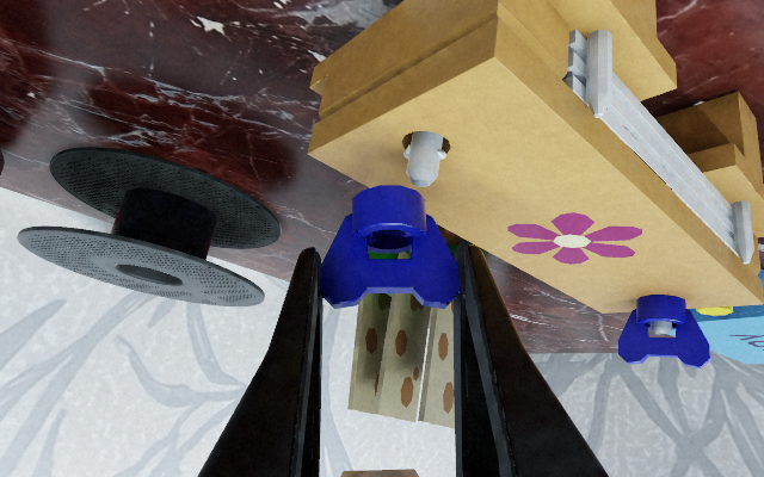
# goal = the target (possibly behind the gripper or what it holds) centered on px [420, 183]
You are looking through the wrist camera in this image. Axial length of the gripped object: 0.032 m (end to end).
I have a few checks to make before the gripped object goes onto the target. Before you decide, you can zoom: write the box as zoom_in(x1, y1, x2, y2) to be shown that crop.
zoom_in(340, 140, 500, 300)
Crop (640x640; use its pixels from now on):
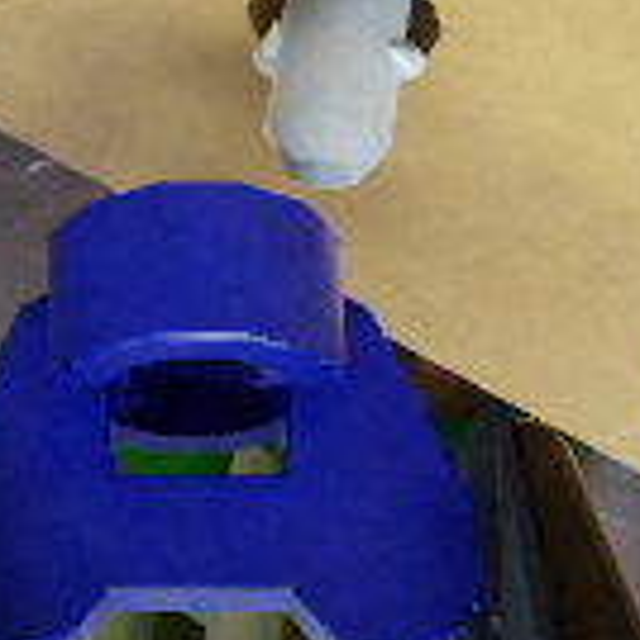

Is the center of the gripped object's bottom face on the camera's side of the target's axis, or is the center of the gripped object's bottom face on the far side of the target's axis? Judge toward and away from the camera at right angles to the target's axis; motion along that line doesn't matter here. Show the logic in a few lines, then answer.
Leading end at (192, 247), target at (321, 175)
Gap along the axis ≈ 5.6 mm
Pushed straight on, it lands at (204, 179)
Its miss has a component of 22.7 px away from the camera
Scale that way ≈ 6.12 px/mm
Offset = 22.7 / 6.12 = 3.7 mm
Answer: far side

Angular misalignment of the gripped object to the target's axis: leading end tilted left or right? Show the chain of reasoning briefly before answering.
Leading end at (192, 247)
20 mm back along its center line: (197, 499)
If it were straight, that would be at (148, 501)
The difference has a component of 48.3 px right
At about 14.29 px/mm, that's 48.3 / 14.29 = 3.4 mm
Its rear end leans asin(3.4 / 20) = 10° that way, so its leading end points left
Answer: left

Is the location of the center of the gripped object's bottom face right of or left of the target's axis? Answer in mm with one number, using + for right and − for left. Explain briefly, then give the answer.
Leading end at (192, 247), target at (321, 175)
Gap along the axis ≈ 5.6 mm
Pushed straight on, it lands at (204, 179)
Its miss has a component of 114.5 px left
Scale that way ≈ 13.57 px/mm
Offset = 114.5 / 13.57 = 8.4 mm
Answer: -8.4

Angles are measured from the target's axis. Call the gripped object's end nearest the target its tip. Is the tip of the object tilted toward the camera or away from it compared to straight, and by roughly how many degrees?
Away from the camera, 3°

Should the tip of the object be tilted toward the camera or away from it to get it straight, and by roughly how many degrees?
Toward the camera, 3°

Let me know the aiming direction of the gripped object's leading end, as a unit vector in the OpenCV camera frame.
[-0.01, -0.92, 0.40]

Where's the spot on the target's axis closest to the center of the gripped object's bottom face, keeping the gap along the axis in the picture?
(310, 244)
